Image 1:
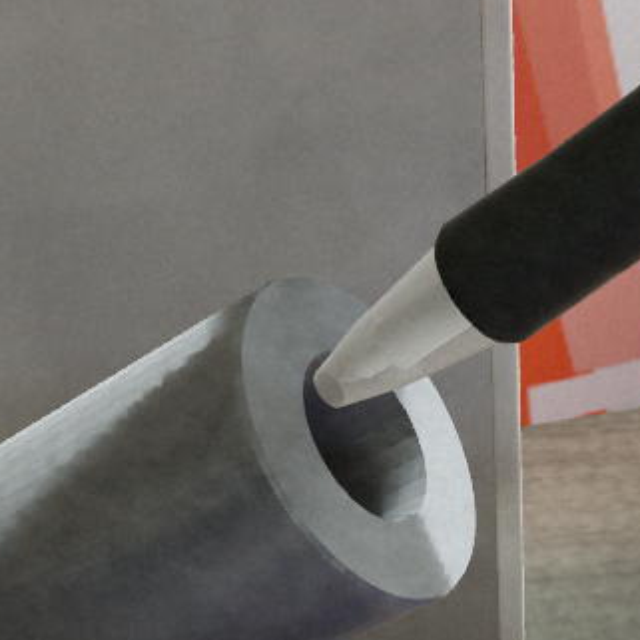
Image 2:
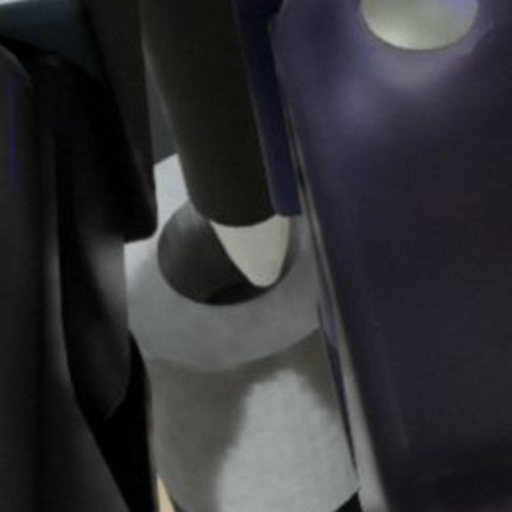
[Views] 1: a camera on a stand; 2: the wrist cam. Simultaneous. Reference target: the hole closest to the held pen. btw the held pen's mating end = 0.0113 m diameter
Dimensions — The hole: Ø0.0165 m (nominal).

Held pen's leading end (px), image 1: [328, 389]
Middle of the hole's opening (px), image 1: [367, 435]
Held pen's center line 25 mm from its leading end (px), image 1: [552, 235]
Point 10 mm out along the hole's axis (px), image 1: [455, 388]
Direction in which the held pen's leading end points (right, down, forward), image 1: [-0.77, 0.45, 0.45]
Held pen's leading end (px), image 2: [263, 271]
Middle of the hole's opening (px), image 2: [228, 242]
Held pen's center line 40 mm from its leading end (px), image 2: [210, 33]
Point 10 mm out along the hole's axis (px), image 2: [216, 187]
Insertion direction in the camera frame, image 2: [0.07, 0.76, 0.64]
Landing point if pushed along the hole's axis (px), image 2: [266, 282]
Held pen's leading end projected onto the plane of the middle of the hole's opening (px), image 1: [312, 398]
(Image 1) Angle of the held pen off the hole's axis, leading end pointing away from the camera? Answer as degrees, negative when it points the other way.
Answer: 1
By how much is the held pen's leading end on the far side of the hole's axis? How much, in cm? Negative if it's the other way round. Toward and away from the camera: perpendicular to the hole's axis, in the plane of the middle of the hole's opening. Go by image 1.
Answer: -0.50
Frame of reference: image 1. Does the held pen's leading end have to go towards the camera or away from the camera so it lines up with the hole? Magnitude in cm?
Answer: Away, 0.50 cm
